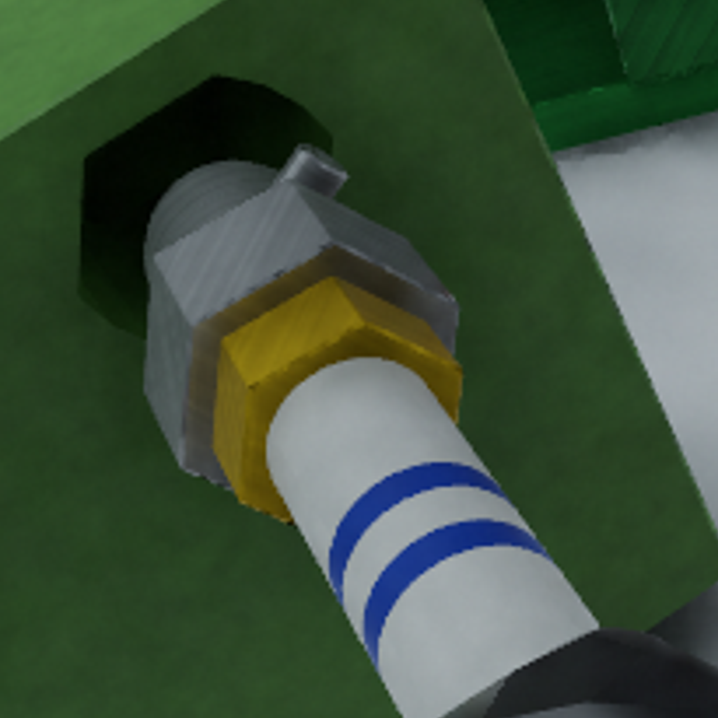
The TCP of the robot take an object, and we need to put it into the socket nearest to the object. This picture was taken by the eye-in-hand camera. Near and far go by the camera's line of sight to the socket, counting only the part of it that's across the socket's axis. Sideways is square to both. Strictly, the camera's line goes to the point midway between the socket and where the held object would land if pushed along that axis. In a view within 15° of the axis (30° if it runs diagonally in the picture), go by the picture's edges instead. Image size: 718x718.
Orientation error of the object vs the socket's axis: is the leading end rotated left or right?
right
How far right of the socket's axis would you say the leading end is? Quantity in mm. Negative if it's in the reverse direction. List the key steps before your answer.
Leading end at (222, 231), socket at (206, 215)
Gap along the axis ≈ 3.2 mm
Pushed straight in, it lands at (210, 216)
Its miss has a component of 2.1 px right
Scale that way ≈ 11.03 px/mm
Offset = 2.1 / 11.03 = 0.2 mm
=> +0.2
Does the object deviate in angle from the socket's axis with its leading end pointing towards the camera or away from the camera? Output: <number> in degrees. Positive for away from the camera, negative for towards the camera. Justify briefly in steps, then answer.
Leading end at (222, 231)
50 mm back along its center line: (421, 546)
If it were straight, that would be at (481, 541)
The difference has a component of 32.4 px towards the camera
At about 10.61 px/mm, that's 32.4 / 10.61 = 3.1 mm
Its tail end leans asin(3.1 / 50) = 4° that way, so its leading end points away from the camera
=> +4
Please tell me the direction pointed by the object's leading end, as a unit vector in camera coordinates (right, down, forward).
[-0.27, -0.39, 0.88]
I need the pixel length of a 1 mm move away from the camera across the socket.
9.2
